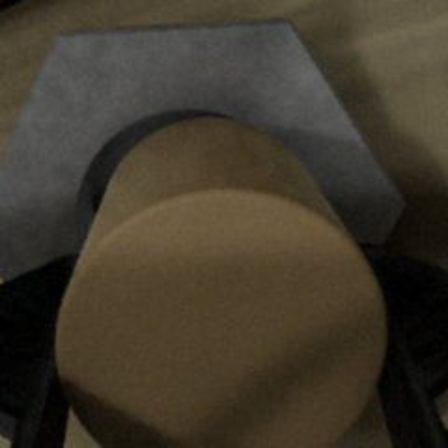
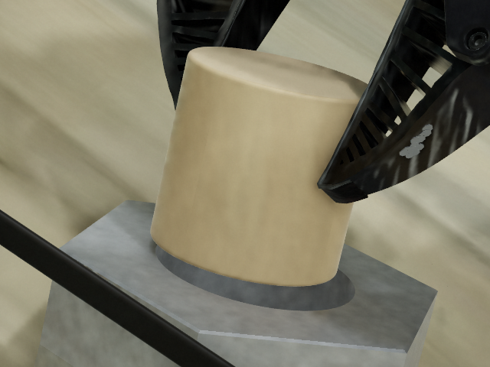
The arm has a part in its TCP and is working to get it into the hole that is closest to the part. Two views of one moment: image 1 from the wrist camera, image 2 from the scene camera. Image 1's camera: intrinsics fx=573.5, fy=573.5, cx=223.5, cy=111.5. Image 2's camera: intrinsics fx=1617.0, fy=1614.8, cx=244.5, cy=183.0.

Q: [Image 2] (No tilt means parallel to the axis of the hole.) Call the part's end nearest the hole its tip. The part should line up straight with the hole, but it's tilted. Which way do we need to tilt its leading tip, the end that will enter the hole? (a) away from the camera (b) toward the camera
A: a

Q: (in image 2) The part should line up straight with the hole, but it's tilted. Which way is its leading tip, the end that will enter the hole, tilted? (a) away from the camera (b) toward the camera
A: b

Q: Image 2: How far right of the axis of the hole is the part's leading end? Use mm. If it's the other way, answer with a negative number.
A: -5

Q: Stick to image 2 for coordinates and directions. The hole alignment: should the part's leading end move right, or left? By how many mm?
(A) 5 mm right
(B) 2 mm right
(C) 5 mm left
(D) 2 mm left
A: A

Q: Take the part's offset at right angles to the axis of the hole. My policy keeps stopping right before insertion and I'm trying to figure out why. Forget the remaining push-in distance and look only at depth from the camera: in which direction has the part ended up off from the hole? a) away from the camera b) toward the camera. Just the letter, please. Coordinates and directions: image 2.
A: a
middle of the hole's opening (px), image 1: x=188, y=219
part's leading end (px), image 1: x=210, y=221
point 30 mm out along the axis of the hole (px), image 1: x=185, y=268
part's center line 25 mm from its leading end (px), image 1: x=215, y=264
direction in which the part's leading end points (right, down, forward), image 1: [-0.07, -0.20, 0.98]
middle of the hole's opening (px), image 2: x=255, y=269
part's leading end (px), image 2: x=243, y=252
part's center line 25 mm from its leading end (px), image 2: x=261, y=174
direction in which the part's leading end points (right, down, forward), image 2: [-0.21, 0.95, 0.24]
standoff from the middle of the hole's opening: 3 mm
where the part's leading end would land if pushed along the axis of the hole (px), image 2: x=241, y=261
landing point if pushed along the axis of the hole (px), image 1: x=210, y=217

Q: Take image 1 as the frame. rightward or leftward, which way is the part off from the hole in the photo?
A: rightward
